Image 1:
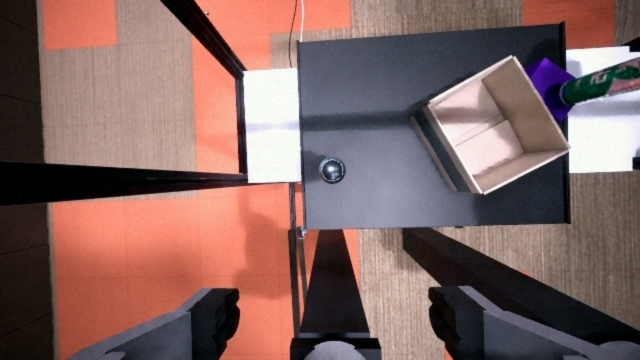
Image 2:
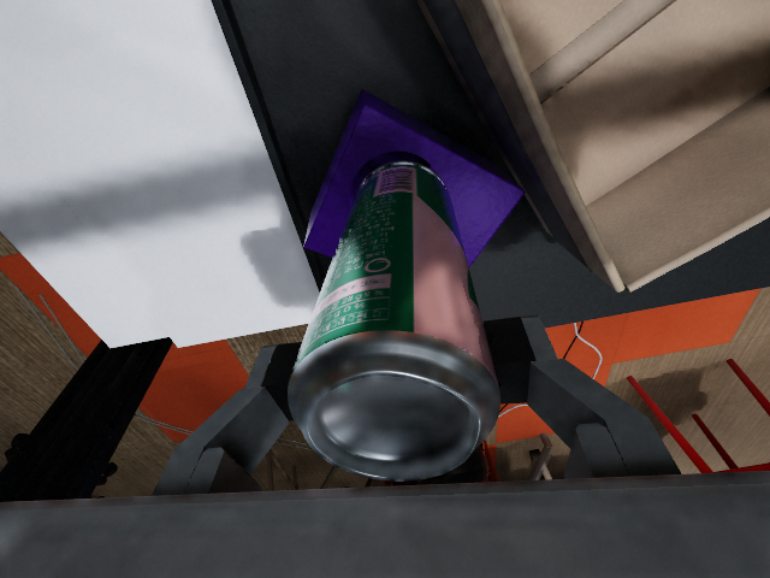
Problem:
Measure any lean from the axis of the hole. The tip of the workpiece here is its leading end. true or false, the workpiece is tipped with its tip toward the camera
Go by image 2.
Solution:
false

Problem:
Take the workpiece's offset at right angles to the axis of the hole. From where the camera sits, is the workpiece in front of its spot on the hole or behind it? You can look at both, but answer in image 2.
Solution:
in front

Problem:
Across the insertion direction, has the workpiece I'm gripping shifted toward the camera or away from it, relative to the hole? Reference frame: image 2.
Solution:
It has shifted toward the camera.

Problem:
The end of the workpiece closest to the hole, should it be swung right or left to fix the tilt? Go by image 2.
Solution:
It should be swung left.

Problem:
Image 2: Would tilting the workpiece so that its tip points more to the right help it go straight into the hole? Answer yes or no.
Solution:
no

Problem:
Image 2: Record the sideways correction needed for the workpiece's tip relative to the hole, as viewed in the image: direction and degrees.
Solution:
Left, 7°

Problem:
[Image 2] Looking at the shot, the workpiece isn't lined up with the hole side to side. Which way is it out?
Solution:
Right

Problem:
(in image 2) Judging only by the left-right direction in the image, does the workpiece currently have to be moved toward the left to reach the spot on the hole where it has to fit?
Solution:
Yes
